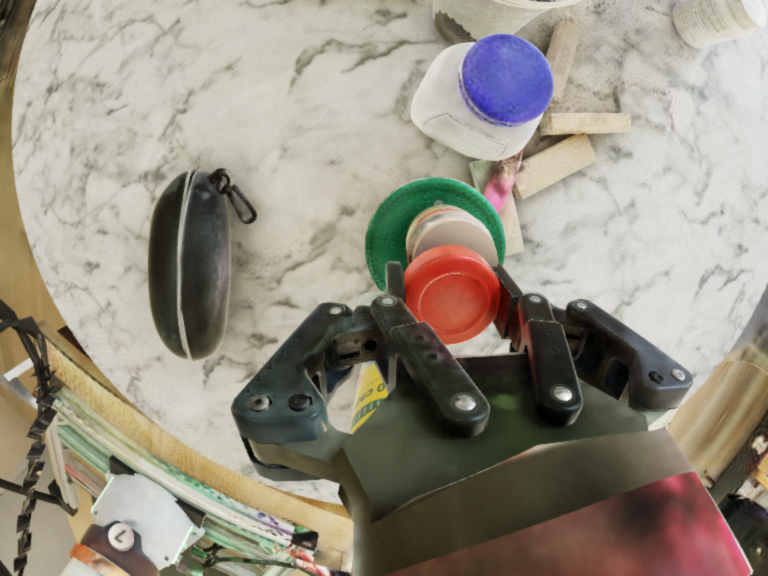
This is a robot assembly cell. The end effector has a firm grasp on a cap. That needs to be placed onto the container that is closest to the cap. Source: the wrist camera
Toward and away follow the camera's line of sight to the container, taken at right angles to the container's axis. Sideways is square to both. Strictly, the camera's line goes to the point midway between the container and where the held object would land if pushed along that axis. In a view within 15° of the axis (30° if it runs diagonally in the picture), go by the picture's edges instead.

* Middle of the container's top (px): (456, 263)
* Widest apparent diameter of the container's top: 85 px
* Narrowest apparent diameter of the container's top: 81 px
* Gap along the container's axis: 4 mm
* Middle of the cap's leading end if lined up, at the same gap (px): (457, 265)
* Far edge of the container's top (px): (474, 299)
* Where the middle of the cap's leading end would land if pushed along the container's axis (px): (446, 287)
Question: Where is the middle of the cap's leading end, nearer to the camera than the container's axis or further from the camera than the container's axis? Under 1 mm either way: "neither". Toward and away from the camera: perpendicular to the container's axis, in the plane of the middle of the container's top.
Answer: Further
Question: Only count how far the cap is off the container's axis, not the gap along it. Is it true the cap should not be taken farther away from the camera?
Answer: Yes
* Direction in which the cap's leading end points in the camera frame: [-0.01, -0.45, 0.89]
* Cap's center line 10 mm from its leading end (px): (451, 300)
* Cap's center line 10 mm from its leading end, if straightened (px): (450, 297)
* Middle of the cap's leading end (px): (447, 289)
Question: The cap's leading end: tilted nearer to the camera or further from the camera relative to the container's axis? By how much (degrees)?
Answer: 9 deg nearer
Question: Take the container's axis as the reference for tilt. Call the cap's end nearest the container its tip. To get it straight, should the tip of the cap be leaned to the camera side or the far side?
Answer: Lean it 9° to the far side.
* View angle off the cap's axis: 29 deg
